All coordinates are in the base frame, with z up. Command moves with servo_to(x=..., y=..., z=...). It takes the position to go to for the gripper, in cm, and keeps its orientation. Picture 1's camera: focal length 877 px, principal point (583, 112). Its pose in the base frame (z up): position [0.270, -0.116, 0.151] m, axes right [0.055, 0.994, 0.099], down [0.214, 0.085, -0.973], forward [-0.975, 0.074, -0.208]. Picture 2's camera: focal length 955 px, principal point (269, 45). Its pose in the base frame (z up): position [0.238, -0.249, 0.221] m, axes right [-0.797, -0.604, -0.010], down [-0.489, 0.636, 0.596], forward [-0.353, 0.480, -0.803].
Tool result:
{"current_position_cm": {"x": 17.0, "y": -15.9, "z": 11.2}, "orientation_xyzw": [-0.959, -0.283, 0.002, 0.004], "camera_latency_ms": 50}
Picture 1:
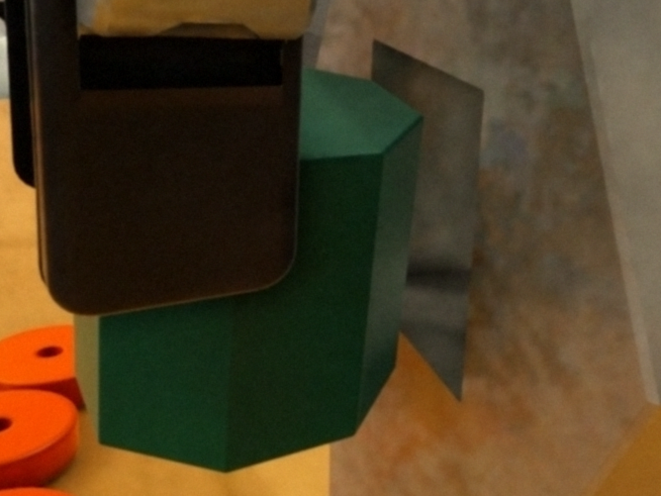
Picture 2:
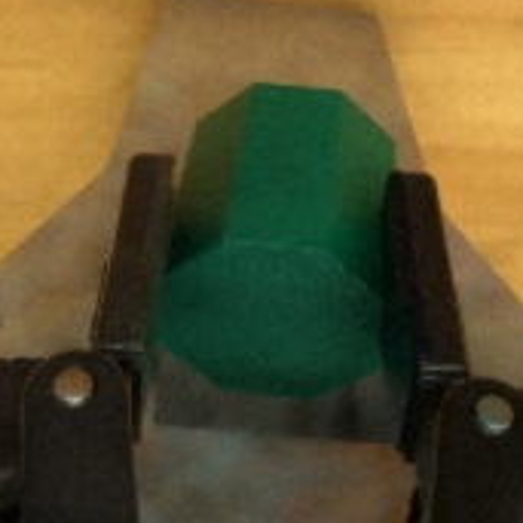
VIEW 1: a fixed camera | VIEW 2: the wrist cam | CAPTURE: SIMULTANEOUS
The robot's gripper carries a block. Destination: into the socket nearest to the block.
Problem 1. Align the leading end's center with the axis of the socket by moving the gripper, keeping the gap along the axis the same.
servo_to(x=17.0, y=-15.9, z=11.5)
